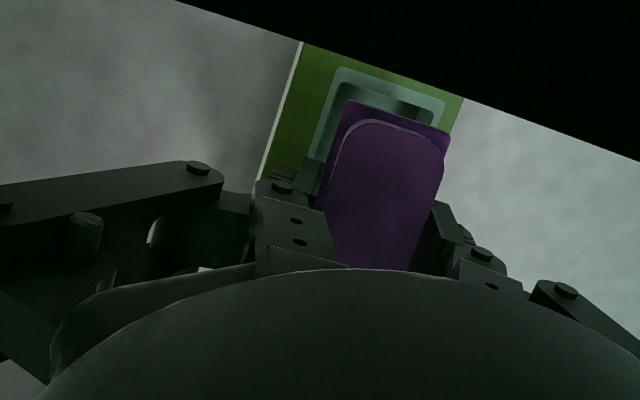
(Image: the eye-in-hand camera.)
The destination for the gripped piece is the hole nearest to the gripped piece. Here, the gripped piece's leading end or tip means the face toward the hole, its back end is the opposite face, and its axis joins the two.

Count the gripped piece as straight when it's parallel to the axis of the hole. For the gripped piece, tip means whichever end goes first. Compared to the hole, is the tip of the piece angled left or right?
Right.
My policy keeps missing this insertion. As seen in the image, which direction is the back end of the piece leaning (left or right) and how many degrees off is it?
Left, 2.1 degrees
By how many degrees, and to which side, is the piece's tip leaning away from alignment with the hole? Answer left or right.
2.1 degrees, right
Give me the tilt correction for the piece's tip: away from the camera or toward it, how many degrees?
Toward the camera, 9.1°
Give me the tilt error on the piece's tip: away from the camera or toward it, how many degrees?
Away from the camera, 9.1°
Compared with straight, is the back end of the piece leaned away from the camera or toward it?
Toward the camera
